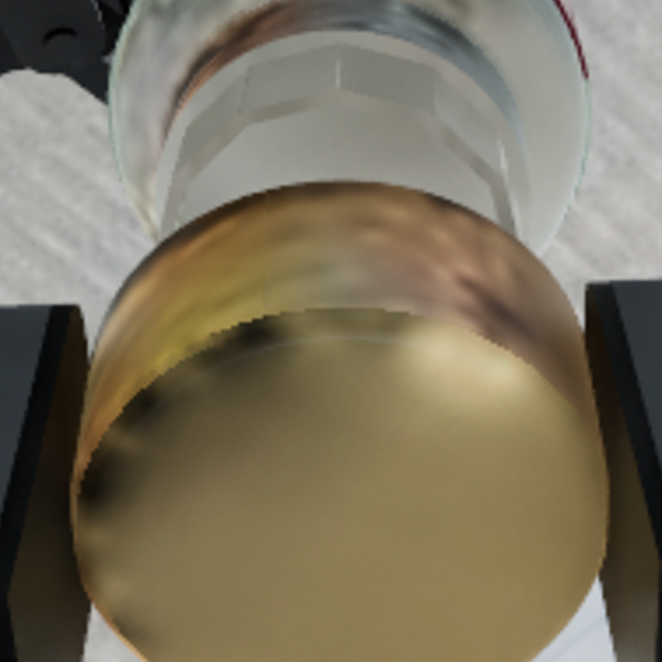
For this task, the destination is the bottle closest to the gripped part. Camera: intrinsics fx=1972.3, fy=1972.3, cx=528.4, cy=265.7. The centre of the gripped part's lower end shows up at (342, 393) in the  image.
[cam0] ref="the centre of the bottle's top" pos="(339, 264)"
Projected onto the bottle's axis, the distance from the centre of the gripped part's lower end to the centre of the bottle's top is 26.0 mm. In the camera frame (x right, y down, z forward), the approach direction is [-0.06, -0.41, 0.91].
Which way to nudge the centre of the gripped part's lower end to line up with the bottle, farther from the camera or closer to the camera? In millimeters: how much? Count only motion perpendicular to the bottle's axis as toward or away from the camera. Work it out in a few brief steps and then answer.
Leading end at (342, 393), bottle at (339, 264)
Gap along the axis ≈ 26.0 mm
Pushed straight on, it lands at (349, 262)
Its miss has a component of 3.1 px closer to the camera
Scale that way ≈ 9.72 px/mm
Offset = 3.1 / 9.72 = 0.3 mm
So: 0.3 mm farther

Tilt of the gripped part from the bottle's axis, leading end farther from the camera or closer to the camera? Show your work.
Leading end at (342, 393)
10 mm back along its center line: (343, 469)
If it were straight, that would be at (339, 454)
The difference has a component of 15.2 px farther from the camera
At about 11.26 px/mm, that's 15.2 / 11.26 = 1.3 mm
Its rear end leans asin(1.3 / 10) = 7° that way, so its leading end points closer to the camera
So: Closer

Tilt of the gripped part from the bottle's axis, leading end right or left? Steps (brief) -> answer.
Leading end at (342, 393)
10 mm back along its center line: (343, 469)
If it were straight, that would be at (339, 454)
The difference has a component of 4.6 px right
At about 12.99 px/mm, that's 4.6 / 12.99 = 0.4 mm
Its rear end leans asin(0.4 / 10) = 2° that way, so its leading end points left
So: Left
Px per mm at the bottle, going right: 10.7
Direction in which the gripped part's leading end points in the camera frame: [-0.08, -0.53, 0.84]
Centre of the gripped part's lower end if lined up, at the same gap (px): (330, 396)
